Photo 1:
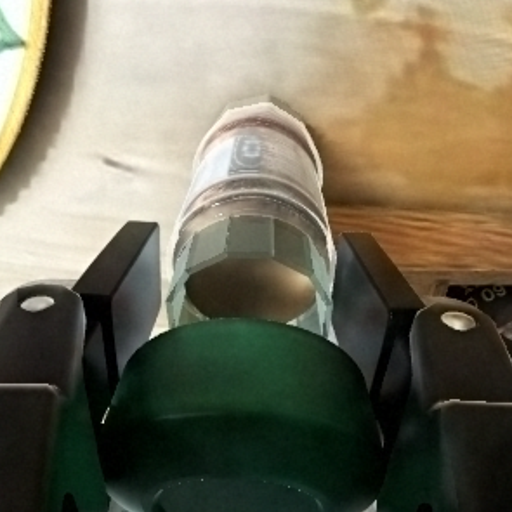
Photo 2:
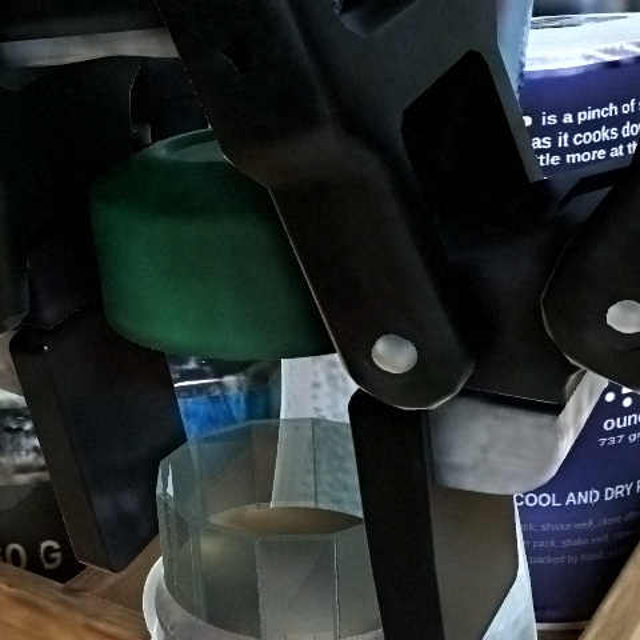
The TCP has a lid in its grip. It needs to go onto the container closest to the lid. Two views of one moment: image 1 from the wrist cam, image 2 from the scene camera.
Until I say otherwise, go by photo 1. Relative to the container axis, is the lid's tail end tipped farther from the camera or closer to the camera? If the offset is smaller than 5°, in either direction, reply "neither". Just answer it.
neither
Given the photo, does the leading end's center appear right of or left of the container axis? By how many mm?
Left, 0.3 mm
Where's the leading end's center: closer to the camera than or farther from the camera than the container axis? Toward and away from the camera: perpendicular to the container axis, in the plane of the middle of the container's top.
Closer
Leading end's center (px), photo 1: [242, 407]
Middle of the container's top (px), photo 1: [248, 320]
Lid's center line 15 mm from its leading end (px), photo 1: [238, 488]
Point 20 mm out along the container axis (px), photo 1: [245, 396]
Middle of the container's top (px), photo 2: [288, 472]
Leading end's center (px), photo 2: [270, 300]
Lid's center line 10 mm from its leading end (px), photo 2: [265, 220]
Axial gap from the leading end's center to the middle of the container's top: 24.3 mm
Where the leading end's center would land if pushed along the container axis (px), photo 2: [280, 481]
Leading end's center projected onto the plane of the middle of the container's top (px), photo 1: [247, 311]
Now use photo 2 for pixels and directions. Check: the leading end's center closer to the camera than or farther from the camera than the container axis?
Closer
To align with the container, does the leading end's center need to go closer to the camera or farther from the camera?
Farther
